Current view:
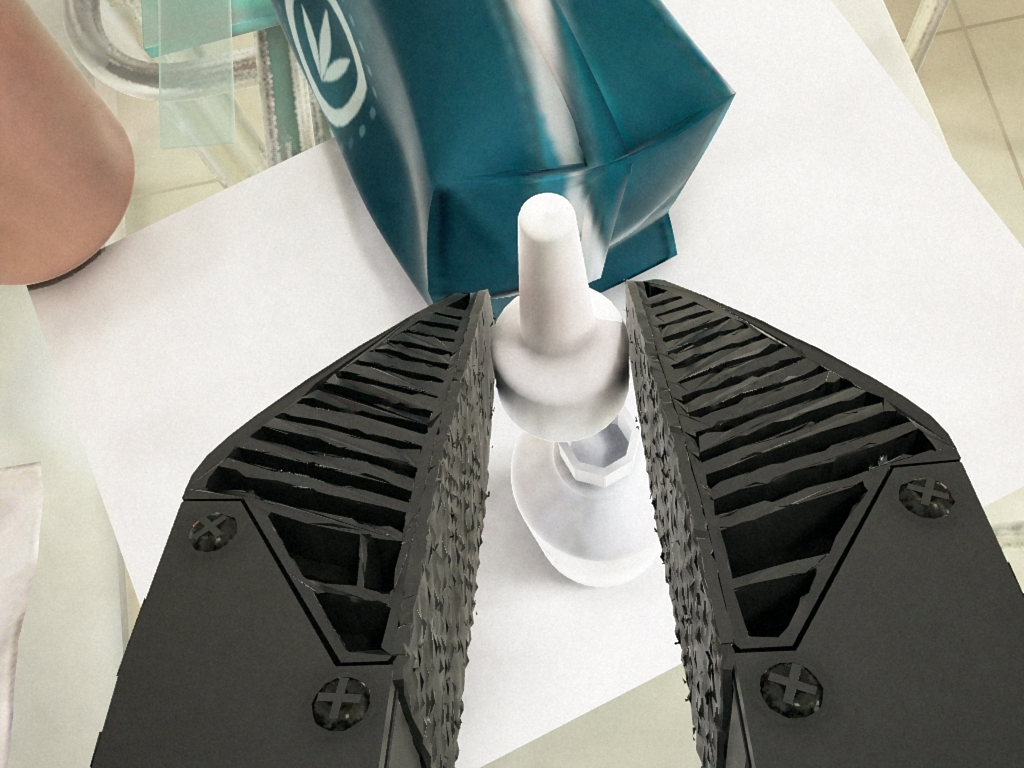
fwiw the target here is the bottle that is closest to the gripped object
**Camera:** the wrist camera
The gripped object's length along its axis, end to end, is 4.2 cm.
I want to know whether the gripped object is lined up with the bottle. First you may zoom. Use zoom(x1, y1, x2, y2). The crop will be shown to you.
zoom(290, 140, 730, 580)
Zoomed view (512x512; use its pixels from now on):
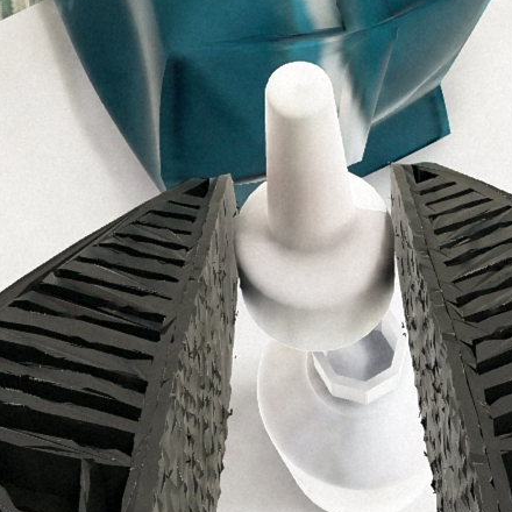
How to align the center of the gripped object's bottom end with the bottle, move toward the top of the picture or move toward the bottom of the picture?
down
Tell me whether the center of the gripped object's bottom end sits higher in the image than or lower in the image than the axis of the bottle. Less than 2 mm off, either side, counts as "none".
none
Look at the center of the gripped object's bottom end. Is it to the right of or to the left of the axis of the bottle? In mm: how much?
left, 5.2 mm
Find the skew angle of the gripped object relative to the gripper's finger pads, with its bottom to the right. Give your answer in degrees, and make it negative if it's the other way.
0
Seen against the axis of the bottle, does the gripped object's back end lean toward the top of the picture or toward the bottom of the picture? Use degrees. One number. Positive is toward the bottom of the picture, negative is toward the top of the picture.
-9
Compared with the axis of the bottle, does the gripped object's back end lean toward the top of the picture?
yes
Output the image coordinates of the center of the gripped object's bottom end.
(318, 284)
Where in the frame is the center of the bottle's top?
(359, 344)
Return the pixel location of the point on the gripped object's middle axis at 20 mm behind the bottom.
(310, 205)
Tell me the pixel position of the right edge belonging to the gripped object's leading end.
(395, 282)
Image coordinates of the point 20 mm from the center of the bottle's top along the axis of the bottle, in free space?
(359, 310)
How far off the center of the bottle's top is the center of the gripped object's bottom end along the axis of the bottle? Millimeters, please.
Hard to tell from nearly end-on: about 28 to 45 mm. A look from the side would settle it.
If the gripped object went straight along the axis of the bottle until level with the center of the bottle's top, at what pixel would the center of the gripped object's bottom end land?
(325, 338)
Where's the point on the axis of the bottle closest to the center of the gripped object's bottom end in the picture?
(359, 291)
